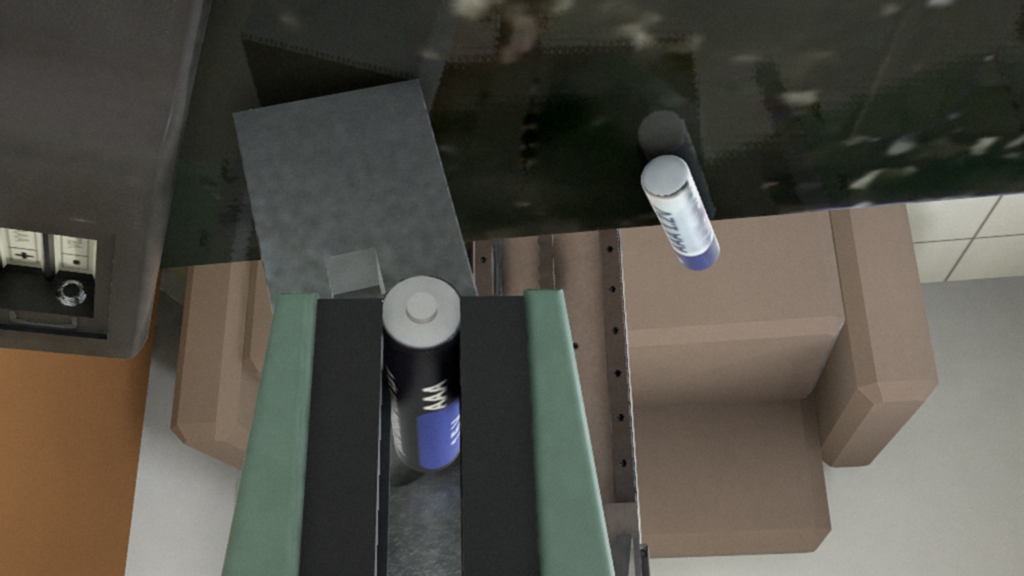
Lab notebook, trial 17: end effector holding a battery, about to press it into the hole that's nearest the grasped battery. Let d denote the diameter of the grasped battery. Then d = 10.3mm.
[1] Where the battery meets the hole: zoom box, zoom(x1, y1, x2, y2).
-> zoom(350, 320, 570, 540)
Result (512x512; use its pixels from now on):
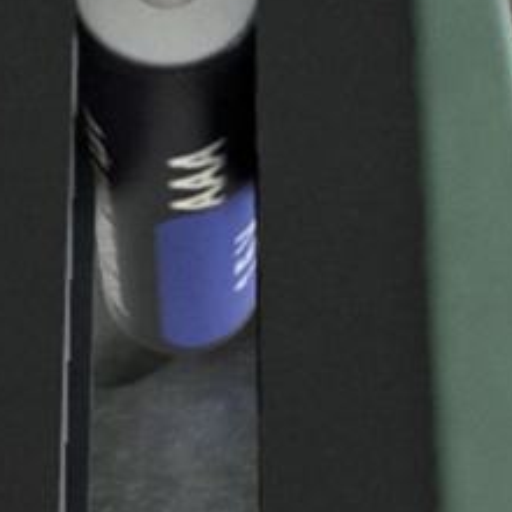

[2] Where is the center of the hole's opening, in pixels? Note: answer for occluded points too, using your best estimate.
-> (103, 297)

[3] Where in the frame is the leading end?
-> (182, 285)

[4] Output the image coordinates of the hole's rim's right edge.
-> (195, 298)

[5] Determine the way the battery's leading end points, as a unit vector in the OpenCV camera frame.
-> [-0.06, 0.49, 0.87]

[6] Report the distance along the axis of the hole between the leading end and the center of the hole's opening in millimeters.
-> Hard to tell from nearly end-on: roughly 0 to 16 mm. A side view would help.

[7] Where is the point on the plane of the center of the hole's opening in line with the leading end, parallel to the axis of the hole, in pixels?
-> (182, 295)

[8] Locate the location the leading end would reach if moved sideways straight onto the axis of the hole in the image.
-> (102, 286)

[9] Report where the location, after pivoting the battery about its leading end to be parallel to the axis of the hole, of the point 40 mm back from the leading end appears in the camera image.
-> (183, 108)

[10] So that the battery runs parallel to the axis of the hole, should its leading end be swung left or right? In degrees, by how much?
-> Left, 1°

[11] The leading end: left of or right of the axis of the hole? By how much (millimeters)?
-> Right, 5.3 mm

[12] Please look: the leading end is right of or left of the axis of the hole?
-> Right

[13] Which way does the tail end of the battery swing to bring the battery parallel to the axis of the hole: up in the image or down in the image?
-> Down

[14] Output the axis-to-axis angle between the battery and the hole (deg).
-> 8°
